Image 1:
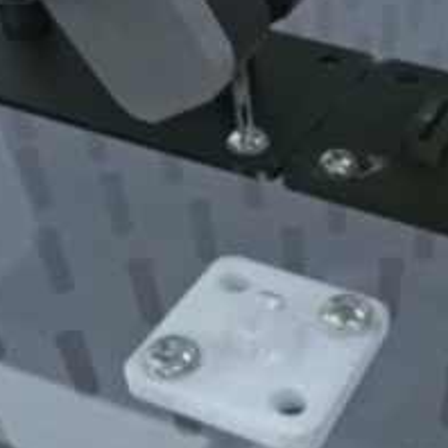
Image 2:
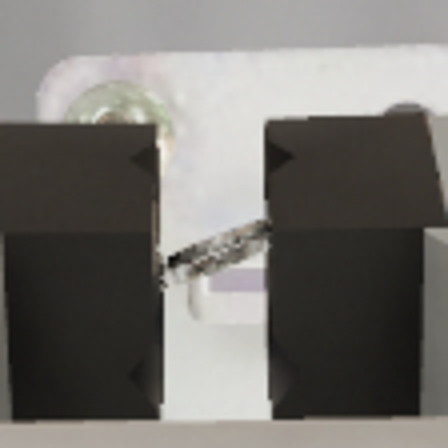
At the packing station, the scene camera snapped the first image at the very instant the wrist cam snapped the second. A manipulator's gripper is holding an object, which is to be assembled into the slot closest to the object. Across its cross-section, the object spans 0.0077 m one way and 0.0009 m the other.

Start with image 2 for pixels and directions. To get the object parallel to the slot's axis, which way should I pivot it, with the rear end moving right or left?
left
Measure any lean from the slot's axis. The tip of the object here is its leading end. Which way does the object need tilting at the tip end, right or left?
Right
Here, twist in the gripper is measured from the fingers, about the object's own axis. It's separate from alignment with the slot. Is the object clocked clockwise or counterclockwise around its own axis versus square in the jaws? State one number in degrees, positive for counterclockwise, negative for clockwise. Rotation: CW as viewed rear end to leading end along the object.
20.4
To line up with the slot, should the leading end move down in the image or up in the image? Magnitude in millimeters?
down, 0.4 mm
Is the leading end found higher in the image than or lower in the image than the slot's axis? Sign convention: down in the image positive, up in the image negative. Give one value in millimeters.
-0.4
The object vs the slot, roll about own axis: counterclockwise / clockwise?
counterclockwise
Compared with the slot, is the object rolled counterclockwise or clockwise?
counterclockwise
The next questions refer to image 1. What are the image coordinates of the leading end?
(248, 146)
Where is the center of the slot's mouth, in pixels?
(261, 313)
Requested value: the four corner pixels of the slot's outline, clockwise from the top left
(267, 296), (278, 299), (254, 331), (243, 328)
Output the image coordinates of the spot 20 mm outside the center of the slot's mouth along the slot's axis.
(252, 226)
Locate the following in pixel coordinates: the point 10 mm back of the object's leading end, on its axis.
(240, 86)
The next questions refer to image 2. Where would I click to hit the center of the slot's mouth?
(260, 279)
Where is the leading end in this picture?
(215, 265)
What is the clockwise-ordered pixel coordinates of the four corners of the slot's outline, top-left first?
(202, 267), (318, 264), (319, 292), (202, 294)
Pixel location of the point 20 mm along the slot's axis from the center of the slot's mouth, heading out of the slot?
(240, 275)
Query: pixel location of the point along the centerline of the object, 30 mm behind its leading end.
(215, 247)
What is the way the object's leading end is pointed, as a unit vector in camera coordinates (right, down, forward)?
[0.03, 0.18, 0.98]
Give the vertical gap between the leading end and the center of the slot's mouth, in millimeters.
34.8 mm
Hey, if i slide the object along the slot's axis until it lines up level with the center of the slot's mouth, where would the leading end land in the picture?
(254, 274)
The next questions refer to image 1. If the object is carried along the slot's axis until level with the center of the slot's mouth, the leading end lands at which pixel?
(264, 312)
